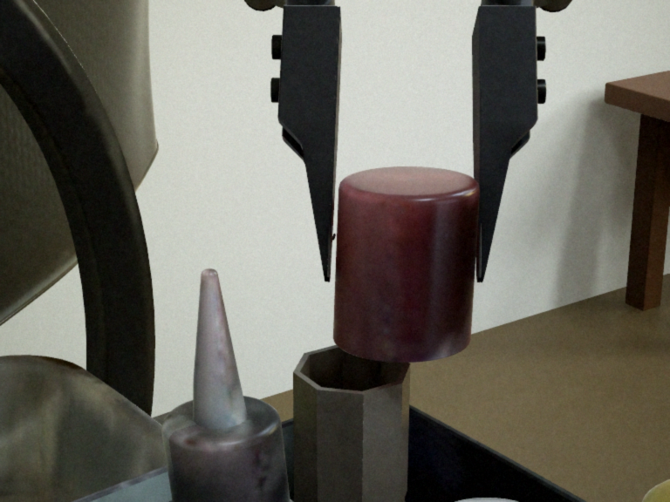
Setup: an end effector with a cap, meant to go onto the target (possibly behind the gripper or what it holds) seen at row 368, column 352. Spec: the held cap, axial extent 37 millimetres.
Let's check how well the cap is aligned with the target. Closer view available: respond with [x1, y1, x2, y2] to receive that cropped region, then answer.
[160, 132, 530, 502]
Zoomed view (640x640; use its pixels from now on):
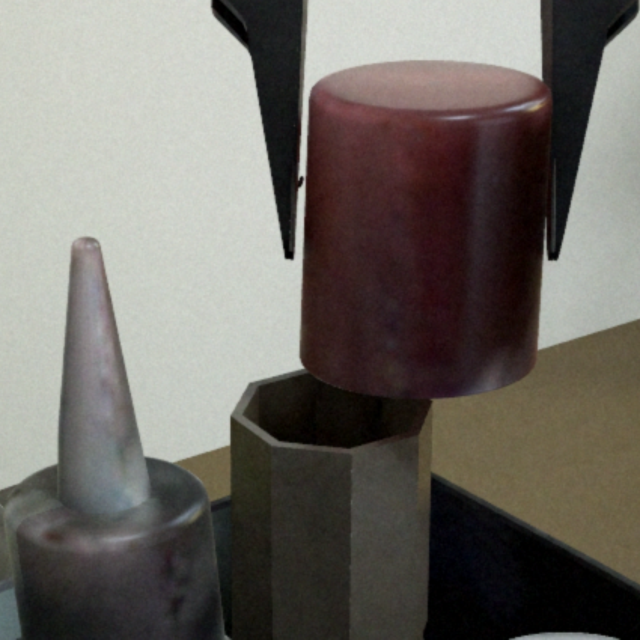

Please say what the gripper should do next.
Tilt the cap's rear end 5 deg to the near side, pivoting on its lower end. Shift the cap 11 mm left and 3 mm to the near side. Then guide it straight on.
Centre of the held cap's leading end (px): (418, 358)
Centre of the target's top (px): (332, 408)
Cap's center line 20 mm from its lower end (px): (421, 211)
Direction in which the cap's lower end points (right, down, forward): [-0.01, 0.96, 0.27]
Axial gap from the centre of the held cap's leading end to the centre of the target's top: 6 mm
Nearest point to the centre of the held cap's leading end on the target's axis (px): (332, 366)
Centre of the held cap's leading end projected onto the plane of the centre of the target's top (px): (417, 400)
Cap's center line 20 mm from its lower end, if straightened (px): (421, 215)
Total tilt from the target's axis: 5 deg
